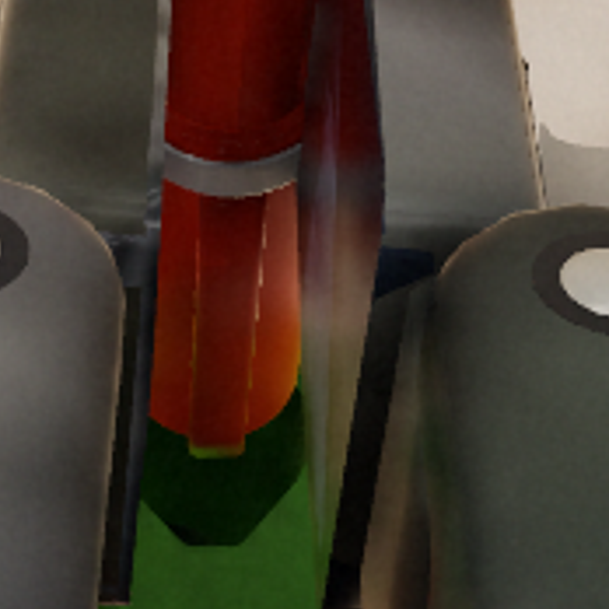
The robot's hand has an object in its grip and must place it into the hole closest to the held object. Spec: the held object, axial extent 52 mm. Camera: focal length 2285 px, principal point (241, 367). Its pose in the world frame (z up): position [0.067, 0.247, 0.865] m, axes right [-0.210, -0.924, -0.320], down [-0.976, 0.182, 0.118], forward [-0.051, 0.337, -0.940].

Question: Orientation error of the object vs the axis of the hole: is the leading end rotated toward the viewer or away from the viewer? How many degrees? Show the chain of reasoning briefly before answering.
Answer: Leading end at (212, 374)
30 mm back along its center line: (229, 120)
If it were straight, that would be at (275, 121)
The difference has a component of 9.4 px toward the viewer
At about 15.38 px/mm, that's 9.4 / 15.38 = 0.6 mm
Its back end leans asin(0.6 / 30) = 1° that way, so its leading end points away from the viewer
Answer: Away, 1 degree
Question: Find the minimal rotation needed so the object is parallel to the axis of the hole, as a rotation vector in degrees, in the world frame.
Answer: [4, 0, -3]
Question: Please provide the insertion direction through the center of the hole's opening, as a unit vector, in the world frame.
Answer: [-0.47, 0.50, -0.73]
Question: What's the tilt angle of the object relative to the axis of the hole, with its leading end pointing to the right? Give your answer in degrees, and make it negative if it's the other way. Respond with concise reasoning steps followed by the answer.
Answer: Leading end at (212, 374)
30 mm back along its center line: (229, 120)
If it were straight, that would be at (275, 121)
The difference has a component of 45.1 px to the left
At about 18.54 px/mm, that's 45.1 / 18.54 = 2.4 mm
Its back end leans asin(2.4 / 30) = 5° that way, so its leading end points to the right
Answer: +5
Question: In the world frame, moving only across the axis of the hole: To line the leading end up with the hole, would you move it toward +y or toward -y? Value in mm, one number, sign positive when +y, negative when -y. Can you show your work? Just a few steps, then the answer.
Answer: Move to the right ≈ 0.7 mm, along [-0.45, -0.85, -0.29]
Move away from the viewer ≈ -4.4 mm, along [0.76, -0.19, -0.62]
y: 0.7 × -0.85 + -4.4 × -0.19 = 0.2 mm
Answer: +0.2
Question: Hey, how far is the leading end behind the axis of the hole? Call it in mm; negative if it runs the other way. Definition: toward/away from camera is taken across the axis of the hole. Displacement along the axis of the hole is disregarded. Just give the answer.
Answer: +4.4
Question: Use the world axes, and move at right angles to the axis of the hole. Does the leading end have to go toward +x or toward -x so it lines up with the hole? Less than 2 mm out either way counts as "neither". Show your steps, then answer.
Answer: Move to the right ≈ 0.7 mm, along [-0.45, -0.85, -0.29]
Move away from the viewer ≈ -4.4 mm, along [0.76, -0.19, -0.62]
x: 0.7 × -0.45 + -4.4 × 0.76 = -3.7 mm
Answer: -x
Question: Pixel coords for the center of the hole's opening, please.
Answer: (207, 438)
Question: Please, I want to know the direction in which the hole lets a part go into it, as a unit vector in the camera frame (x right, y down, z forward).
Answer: [-0.13, 0.46, 0.88]
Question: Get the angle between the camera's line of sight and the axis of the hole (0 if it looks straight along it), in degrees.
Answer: 26 degrees
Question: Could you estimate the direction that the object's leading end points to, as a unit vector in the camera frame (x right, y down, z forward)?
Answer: [-0.04, 0.46, 0.89]
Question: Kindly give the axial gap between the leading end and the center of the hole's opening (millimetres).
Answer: 0.5 mm
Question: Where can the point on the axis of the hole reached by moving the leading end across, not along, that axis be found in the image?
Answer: (208, 435)
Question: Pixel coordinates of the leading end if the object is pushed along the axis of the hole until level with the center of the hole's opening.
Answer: (211, 378)
